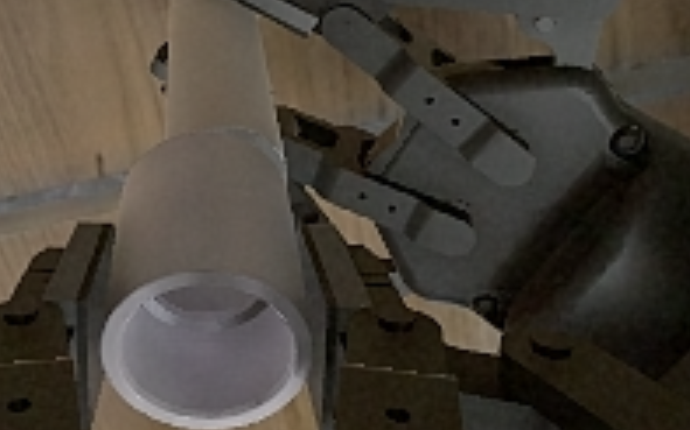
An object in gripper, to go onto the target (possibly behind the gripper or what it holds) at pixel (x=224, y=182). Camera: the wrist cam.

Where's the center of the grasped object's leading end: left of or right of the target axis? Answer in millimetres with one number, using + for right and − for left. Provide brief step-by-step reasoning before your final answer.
Leading end at [204, 203], target at [224, 182]
Gap along the axis ≈ 10.2 mm
Pushed straight on, it lands at [203, 176]
Its miss has a component of 20.7 px left
Scale that way ≈ 4.68 px/mm
Offset = 20.7 / 4.68 = 4.4 mm
Answer: -4.4
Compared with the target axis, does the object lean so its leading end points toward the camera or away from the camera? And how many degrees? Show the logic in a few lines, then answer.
If it were straight, the object would be seen about 35° from end-on
It's seen about 33° from end-on
Its back end leans 35 - 33 = 2° toward the camera, so its leading end points away from the camera
Answer: away, 2°
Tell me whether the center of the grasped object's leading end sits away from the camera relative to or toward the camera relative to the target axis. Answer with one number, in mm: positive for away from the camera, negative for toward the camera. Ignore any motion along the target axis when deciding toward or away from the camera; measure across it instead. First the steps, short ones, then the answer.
Leading end at [204, 203], target at [224, 182]
Gap along the axis ≈ 10.2 mm
Pushed straight on, it lands at [203, 176]
Its miss has a component of 6.9 px toward the camera
Scale that way ≈ 3.89 px/mm
Offset = 6.9 / 3.89 = 1.8 mm
Answer: -1.8
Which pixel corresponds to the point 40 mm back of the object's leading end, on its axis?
[206, 339]
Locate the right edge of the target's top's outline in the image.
[288, 179]
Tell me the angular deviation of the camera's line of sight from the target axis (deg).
34°
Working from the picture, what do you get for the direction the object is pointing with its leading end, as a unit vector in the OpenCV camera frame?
[0.05, -0.49, 0.87]
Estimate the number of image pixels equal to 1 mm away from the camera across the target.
3.9
